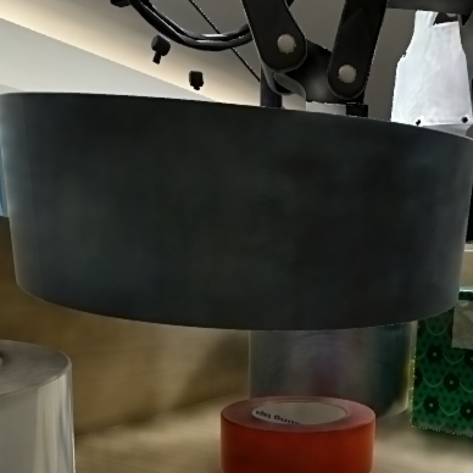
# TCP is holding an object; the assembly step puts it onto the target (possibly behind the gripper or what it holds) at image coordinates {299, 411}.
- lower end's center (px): [251, 278]
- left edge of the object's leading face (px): [32, 267]
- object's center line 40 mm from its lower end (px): [254, 153]
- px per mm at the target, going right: 2.9
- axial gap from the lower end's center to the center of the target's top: 45 mm
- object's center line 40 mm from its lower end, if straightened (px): [252, 154]
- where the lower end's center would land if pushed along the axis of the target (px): [251, 406]

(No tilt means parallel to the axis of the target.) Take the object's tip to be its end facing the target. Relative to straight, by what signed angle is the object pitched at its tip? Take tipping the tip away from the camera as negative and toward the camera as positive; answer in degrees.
-7.6°

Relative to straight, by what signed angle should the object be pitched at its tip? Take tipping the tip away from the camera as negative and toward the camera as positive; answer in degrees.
+7.6°

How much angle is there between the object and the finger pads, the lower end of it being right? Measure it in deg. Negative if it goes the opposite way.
-0.1

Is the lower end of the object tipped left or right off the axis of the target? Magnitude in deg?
left, 0.9°

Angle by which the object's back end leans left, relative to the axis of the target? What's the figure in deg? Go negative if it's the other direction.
-0.9

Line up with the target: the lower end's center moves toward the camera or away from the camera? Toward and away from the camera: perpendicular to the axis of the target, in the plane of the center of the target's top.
toward
